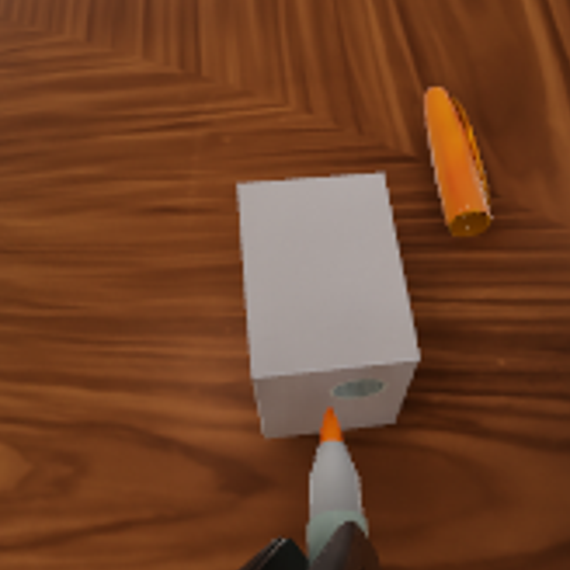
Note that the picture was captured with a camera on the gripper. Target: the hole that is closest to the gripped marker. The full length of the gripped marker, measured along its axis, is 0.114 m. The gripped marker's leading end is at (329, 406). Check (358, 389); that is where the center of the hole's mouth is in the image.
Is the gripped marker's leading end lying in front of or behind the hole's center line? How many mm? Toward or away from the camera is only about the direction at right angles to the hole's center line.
Hard to tell from this view: somewhere between 13.0 mm in front and 2.0 mm in front. I'd look again from closer, or from another side.
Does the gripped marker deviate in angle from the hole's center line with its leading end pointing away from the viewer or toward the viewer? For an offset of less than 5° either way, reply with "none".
away
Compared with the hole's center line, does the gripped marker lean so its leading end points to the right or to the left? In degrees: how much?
right, 3°
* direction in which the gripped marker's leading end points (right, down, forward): [-0.07, -0.77, 0.64]
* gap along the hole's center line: 4.6 mm
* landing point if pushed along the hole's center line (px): (326, 387)
